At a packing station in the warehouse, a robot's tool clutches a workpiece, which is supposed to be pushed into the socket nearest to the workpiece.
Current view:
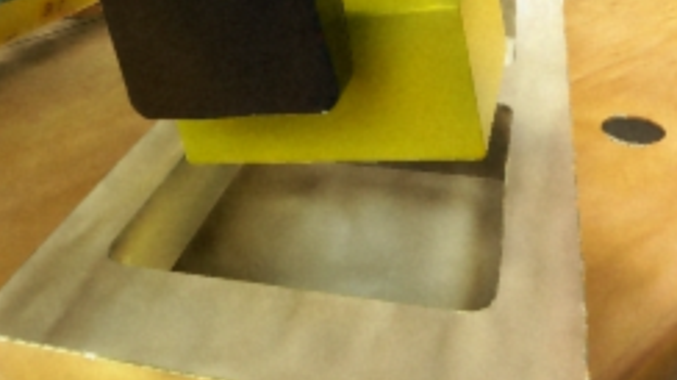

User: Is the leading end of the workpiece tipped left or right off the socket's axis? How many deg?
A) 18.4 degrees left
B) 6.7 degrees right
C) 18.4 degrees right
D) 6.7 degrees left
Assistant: B

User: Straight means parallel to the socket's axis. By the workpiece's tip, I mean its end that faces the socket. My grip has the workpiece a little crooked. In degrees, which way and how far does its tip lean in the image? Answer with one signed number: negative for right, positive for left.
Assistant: -6.7°

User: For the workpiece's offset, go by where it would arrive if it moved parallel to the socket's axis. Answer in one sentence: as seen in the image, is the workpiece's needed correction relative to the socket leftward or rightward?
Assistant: Its needed correction is leftward.

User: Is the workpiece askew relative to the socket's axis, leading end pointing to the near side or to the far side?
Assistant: Near side

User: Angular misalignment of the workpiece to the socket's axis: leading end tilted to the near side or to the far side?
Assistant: Near side

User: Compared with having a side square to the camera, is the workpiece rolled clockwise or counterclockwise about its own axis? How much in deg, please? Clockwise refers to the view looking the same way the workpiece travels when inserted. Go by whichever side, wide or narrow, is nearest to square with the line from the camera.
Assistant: Clockwise, 18.6 degrees

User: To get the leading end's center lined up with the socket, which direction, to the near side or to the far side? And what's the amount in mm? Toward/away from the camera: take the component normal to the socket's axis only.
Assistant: Near side, 4.7 mm

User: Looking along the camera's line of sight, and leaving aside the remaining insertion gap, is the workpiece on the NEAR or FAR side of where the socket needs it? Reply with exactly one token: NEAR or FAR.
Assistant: FAR

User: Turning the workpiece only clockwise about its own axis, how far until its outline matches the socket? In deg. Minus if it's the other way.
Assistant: -1.1

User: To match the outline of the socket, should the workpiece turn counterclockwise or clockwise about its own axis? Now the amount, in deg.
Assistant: Counterclockwise, 1.1 degrees
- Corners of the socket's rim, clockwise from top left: (239, 87), (513, 104), (495, 321), (97, 261)
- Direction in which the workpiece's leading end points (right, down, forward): [0.20, 0.94, 0.27]
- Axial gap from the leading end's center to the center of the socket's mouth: 6.1 mm
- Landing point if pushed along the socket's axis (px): (361, 149)
